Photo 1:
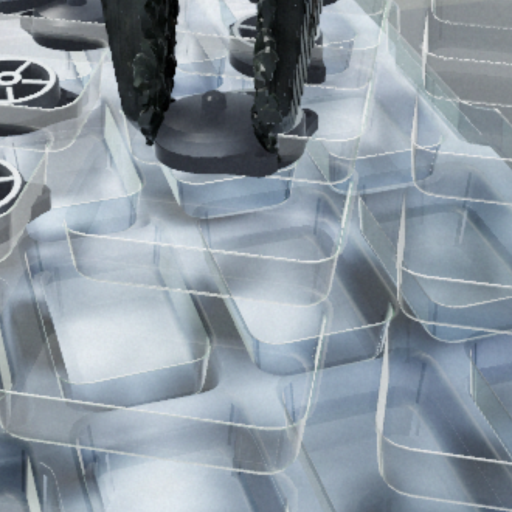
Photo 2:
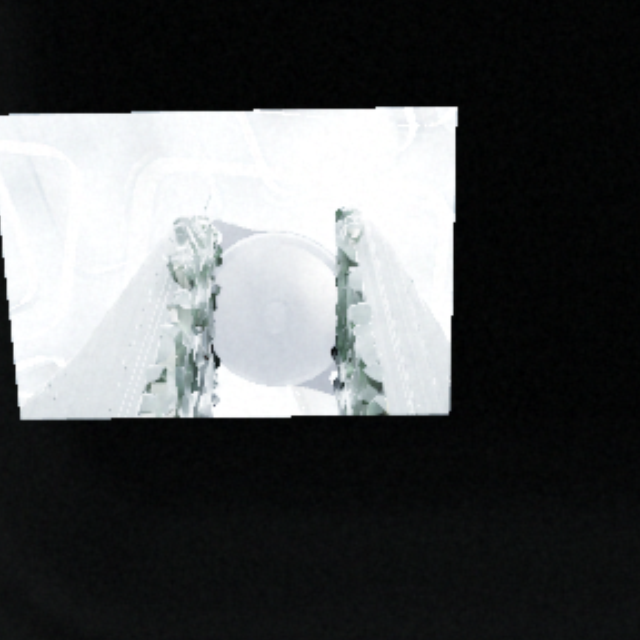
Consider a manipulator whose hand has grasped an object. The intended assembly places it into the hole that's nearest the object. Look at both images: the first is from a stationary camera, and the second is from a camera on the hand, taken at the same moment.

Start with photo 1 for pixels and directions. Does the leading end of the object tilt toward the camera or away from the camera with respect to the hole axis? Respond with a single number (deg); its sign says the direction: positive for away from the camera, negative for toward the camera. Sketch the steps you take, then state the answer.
Leading end at x=216, y=147
10 mm back along its center line: x=212, y=86
If it were straight, that would be at x=216, y=91
The difference has a component of 4.8 px away from the camera
At about 3.3 px/mm, that's 4.8 / 3.3 = 1.5 mm
Its rear end leans asin(1.5 / 10) = 9° that way, so its leading end points toward the camera
Answer: -9
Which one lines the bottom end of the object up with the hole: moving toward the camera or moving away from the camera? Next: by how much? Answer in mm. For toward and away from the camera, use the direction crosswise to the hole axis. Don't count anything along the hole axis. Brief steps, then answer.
Leading end at x=216, y=147, hole at x=211, y=194
Gap along the axis ≈ 5.7 mm
Pushed straight in, it lands at x=216, y=178
Its miss has a component of 15.9 px away from the camera
Scale that way ≈ 3.63 px/mm
Offset = 15.9 / 3.63 = 4.4 mm
Answer: Toward, 4.4 mm
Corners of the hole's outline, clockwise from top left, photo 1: x=102, y=135, x=357, y=163, x=338, y=263, x=52, y=228
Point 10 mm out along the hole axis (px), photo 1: x=211, y=139
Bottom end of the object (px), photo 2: x=276, y=304
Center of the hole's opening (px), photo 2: x=283, y=268
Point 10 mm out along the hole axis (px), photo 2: x=276, y=268
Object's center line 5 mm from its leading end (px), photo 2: x=276, y=311
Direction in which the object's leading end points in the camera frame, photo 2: [0.00, -0.09, 1.00]
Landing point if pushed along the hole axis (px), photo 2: x=280, y=303
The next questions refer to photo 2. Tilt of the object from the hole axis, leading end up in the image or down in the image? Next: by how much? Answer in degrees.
Up, 8°
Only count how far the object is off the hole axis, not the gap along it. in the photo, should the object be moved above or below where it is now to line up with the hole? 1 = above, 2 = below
1
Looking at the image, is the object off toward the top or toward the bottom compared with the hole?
It's off toward the bottom of the image.
